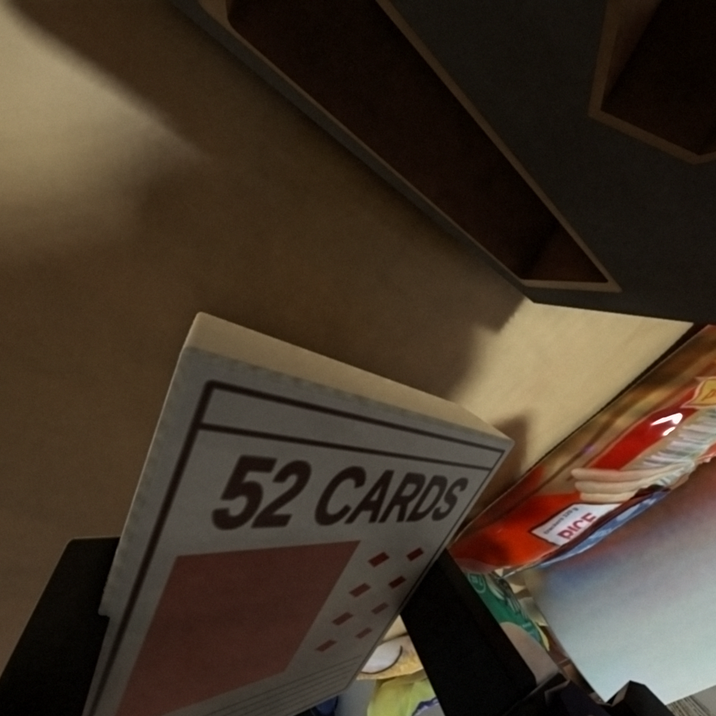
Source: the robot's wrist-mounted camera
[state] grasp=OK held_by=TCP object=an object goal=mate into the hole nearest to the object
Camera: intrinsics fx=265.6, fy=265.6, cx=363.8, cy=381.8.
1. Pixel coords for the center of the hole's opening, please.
[453, 177]
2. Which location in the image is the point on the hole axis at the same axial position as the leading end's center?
[357, 376]
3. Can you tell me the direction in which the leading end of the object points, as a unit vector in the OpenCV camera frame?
[0.44, -0.87, -0.21]
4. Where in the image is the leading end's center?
[392, 390]
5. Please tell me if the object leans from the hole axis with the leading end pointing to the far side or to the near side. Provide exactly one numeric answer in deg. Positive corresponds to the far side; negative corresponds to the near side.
-1
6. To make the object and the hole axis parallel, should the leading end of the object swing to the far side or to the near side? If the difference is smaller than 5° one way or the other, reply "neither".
neither
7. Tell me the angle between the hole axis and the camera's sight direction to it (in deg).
61
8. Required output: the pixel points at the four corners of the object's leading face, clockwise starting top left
[197, 309], [460, 404], [517, 442], [182, 346]
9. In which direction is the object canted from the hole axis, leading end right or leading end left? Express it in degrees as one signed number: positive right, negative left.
0
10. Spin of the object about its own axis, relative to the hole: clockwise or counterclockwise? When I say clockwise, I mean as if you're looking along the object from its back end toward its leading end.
Clockwise
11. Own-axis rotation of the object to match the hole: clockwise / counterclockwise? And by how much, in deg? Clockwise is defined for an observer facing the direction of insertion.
6° counterclockwise
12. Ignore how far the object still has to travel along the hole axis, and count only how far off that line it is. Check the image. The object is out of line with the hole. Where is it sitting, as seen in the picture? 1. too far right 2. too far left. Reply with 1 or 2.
1
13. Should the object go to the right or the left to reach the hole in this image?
The left
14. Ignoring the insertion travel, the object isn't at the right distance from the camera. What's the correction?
Bring it closer to the camera.
